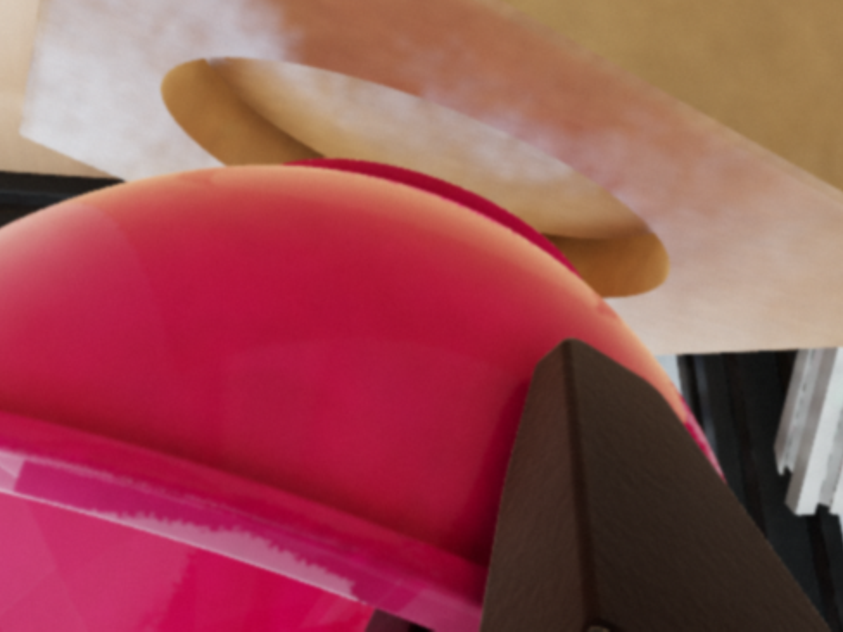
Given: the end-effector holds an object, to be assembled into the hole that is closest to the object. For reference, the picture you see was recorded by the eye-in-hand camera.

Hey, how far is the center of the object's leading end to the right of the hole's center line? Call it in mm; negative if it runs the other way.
+3.4
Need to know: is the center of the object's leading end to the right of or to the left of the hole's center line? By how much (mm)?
Right, 3.4 mm
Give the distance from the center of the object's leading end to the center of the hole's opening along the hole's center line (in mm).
10.8 mm
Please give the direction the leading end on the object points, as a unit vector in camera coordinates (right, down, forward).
[0.24, -0.75, 0.62]
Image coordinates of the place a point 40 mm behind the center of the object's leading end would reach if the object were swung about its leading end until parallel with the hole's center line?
(291, 589)
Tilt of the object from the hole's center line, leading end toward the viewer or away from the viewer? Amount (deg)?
Away, 16°
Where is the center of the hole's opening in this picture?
(415, 196)
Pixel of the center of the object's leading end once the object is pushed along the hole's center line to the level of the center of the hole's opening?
(439, 204)
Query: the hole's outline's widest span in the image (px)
541 px
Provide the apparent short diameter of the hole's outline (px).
153 px
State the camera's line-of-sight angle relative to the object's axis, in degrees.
62°
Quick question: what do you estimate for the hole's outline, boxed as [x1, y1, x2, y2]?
[161, 57, 668, 297]
